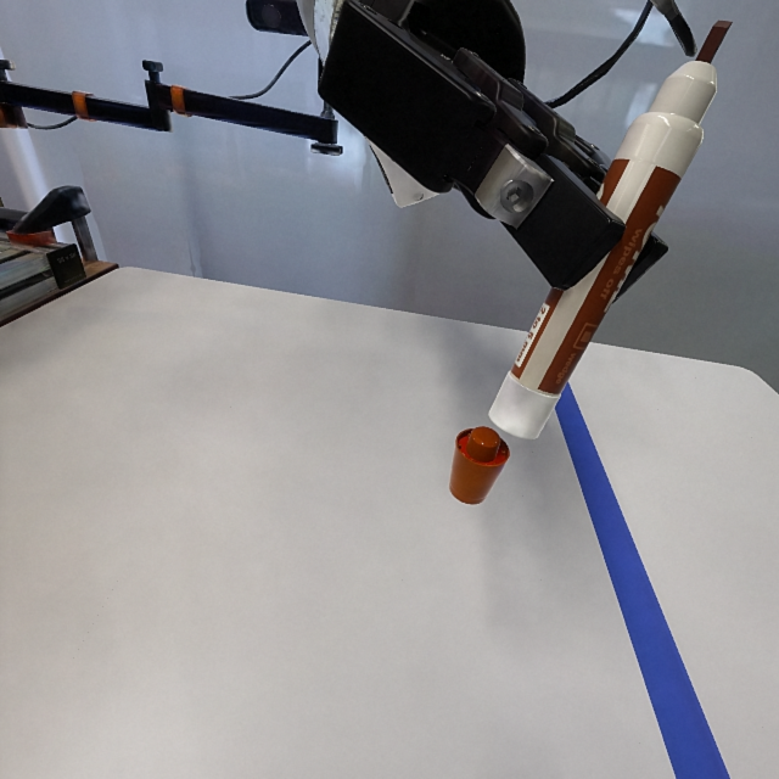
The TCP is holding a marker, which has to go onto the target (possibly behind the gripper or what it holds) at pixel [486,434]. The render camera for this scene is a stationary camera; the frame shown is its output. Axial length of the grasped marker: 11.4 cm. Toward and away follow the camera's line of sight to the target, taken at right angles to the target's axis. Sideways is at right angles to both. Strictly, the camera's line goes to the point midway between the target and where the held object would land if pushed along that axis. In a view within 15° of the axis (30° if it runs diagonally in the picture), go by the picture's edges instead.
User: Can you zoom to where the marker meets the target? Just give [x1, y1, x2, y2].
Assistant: [430, 290, 590, 450]
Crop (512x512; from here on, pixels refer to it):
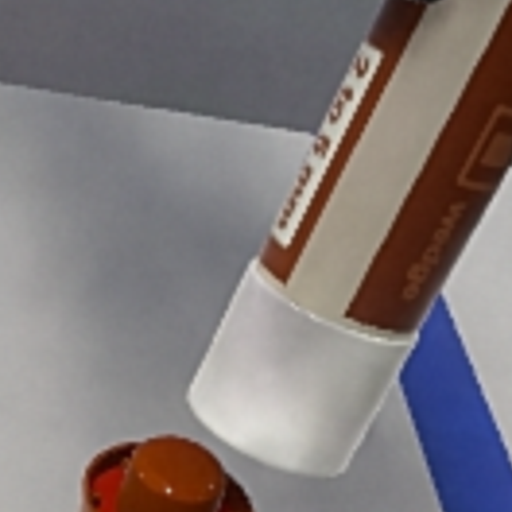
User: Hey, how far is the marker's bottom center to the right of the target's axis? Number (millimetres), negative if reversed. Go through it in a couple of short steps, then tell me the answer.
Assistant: Bottom at [265, 429], target at [181, 461]
Gap along the axis ≈ 2.7 mm
Pushed straight on, it lands at [257, 448]
Its miss has a component of 66.8 px to the right
Scale that way ≈ 9.66 px/mm
Offset = 66.8 / 9.66 = 6.9 mm
Answer: 6.9
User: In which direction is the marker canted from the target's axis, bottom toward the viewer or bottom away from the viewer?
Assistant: Toward
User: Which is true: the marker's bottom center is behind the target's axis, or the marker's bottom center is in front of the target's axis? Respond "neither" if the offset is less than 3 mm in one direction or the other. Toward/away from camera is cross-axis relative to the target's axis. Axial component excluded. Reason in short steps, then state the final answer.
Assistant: Bottom at [265, 429], target at [181, 461]
Gap along the axis ≈ 2.7 mm
Pushed straight on, it lands at [257, 448]
Its miss has a component of 38.6 px away from the viewer
Scale that way ≈ 5.66 px/mm
Offset = 38.6 / 5.66 = 6.8 mm
Answer: Behind
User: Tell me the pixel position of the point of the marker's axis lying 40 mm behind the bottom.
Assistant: [446, 83]
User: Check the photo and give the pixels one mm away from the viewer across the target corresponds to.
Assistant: 5.8
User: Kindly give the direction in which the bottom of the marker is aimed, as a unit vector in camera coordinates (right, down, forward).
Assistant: [-0.31, 0.86, 0.41]
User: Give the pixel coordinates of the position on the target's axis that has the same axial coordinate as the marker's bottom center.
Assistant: [188, 442]
